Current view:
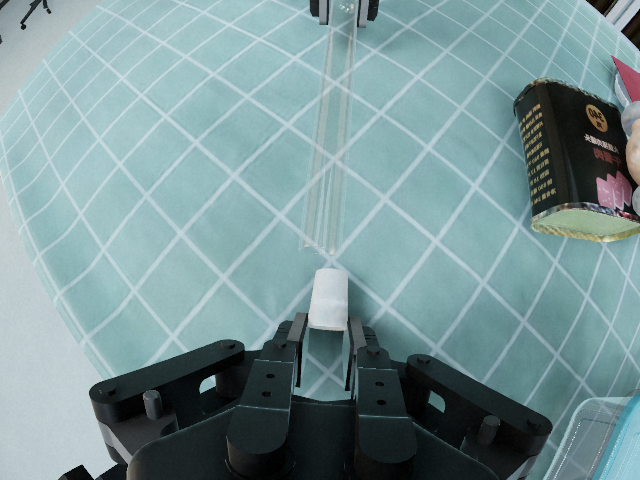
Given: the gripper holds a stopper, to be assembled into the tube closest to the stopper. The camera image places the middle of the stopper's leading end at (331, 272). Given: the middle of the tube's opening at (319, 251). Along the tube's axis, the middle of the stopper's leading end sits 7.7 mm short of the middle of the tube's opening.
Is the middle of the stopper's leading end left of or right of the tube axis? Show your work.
Leading end at (331, 272), tube at (319, 251)
Gap along the axis ≈ 7.7 mm
Pushed straight in, it lands at (333, 257)
Its miss has a component of 14.1 px right
Scale that way ≈ 2.07 px/mm
Offset = 14.1 / 2.07 = 6.8 mm
So: right
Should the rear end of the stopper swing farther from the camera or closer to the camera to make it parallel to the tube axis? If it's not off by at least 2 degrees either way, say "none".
farther
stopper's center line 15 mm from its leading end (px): (329, 301)
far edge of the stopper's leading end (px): (331, 276)
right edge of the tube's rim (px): (339, 253)
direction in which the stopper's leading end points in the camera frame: [0.09, -0.93, 0.36]
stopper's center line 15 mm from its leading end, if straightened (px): (328, 302)
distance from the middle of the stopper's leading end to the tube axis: 13.6 mm
